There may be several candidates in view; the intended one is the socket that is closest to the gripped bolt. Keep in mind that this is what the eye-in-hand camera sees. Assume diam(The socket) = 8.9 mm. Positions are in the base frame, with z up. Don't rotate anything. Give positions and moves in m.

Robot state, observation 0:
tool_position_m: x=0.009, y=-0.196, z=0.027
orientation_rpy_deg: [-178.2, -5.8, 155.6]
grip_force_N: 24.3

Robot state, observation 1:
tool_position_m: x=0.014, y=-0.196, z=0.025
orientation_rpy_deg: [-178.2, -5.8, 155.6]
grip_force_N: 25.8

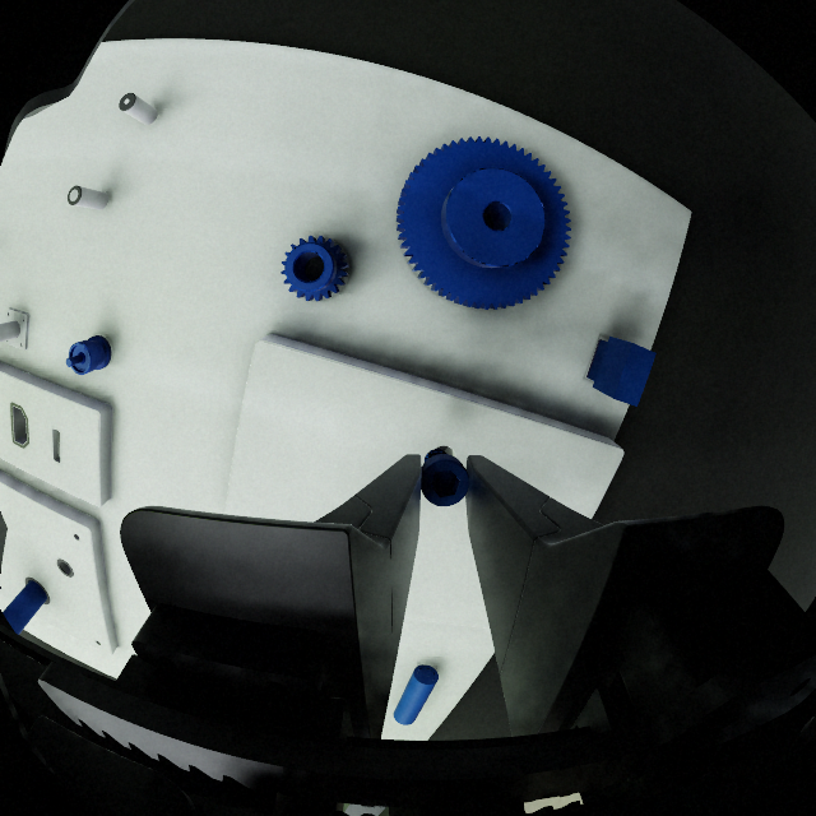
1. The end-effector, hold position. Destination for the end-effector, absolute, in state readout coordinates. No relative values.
x=0.014, y=-0.196, z=0.025
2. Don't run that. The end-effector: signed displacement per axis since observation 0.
x=0.005, y=0.000, z=-0.002
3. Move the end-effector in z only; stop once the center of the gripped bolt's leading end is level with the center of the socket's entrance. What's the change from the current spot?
x=0.000, y=0.000, z=-0.016
